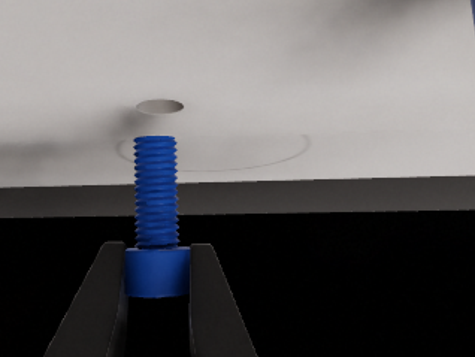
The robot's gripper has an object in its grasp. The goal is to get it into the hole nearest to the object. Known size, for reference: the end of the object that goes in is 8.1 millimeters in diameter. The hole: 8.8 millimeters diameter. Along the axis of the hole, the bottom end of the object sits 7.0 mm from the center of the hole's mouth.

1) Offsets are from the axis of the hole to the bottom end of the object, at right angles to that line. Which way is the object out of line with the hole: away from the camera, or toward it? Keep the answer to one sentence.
It is out of line toward the camera.
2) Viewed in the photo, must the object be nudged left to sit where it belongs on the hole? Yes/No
No
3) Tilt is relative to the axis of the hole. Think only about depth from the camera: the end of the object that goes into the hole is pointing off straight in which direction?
Toward the camera
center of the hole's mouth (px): (159,107)
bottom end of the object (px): (155,138)
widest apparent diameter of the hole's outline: 47 px
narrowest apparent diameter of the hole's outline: 15 px
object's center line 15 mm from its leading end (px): (156,219)
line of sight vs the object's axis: 83°
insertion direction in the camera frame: [-0.02, -0.97, 0.26]
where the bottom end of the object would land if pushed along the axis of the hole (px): (154,102)
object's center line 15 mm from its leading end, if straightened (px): (155,218)
